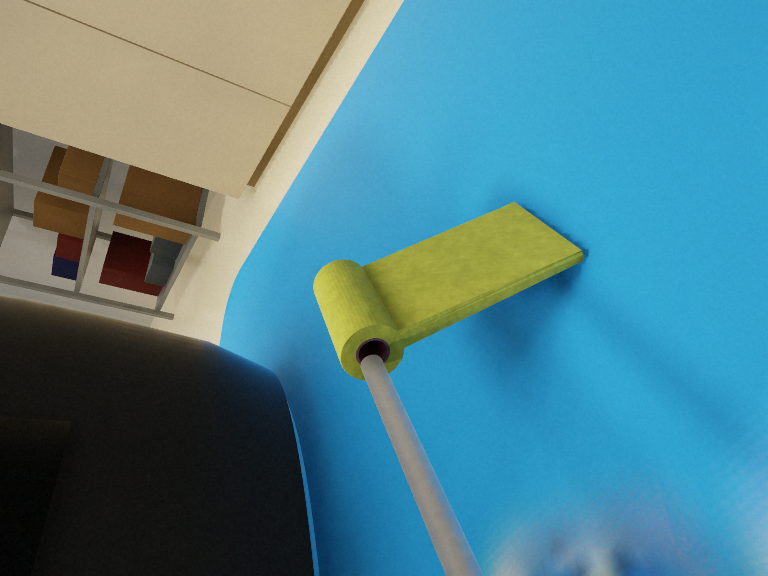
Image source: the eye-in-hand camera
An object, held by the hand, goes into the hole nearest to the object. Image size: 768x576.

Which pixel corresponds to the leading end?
(371, 363)
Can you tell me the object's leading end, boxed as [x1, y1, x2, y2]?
[359, 353, 382, 372]
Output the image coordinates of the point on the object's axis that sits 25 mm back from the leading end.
(399, 426)
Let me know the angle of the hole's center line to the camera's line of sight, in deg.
38
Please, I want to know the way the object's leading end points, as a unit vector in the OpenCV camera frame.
[-0.27, -0.47, 0.84]
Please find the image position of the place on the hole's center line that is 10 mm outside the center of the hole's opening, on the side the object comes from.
(383, 375)
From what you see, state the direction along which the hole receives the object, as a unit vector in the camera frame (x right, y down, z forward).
[-0.28, -0.46, 0.84]
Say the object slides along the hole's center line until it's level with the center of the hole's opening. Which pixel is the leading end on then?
(369, 360)
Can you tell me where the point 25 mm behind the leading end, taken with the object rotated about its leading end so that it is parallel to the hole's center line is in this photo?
(399, 425)
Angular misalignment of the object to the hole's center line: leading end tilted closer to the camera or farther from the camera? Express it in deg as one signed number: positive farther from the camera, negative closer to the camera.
0
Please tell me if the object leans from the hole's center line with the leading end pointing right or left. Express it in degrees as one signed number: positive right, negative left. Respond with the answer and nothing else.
0
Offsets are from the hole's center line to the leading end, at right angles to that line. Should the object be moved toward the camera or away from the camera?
toward the camera
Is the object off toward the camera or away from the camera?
away from the camera
